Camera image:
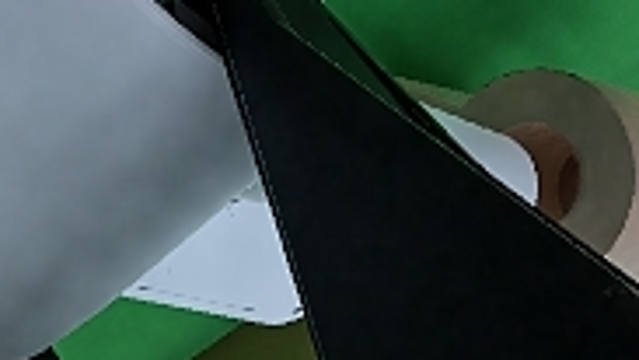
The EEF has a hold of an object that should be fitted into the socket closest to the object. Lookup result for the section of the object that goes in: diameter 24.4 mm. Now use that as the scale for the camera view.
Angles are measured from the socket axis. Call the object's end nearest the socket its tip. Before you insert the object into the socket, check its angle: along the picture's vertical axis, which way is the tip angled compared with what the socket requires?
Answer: Down

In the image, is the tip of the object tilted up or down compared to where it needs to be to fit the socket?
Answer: down

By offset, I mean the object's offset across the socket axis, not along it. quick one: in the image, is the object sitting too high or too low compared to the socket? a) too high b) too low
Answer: b

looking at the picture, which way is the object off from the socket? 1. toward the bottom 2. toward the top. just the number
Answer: 1

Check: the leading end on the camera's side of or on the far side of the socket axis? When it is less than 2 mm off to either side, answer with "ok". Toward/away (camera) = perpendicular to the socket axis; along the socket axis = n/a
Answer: ok

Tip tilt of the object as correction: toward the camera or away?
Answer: As correction, the tip should be tilted 9° toward the camera.

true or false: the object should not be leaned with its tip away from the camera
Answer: true

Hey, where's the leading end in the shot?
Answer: x=484, y=188

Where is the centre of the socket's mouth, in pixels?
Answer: x=528, y=177

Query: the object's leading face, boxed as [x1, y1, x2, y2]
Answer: [432, 134, 539, 245]

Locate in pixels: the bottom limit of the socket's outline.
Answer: x=521, y=233

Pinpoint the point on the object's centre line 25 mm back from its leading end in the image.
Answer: x=433, y=173

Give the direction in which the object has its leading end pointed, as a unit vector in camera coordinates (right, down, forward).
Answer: [0.63, 0.18, 0.75]

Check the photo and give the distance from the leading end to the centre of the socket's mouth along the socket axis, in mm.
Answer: 15.8

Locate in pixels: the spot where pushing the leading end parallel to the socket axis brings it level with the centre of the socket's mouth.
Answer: x=523, y=193
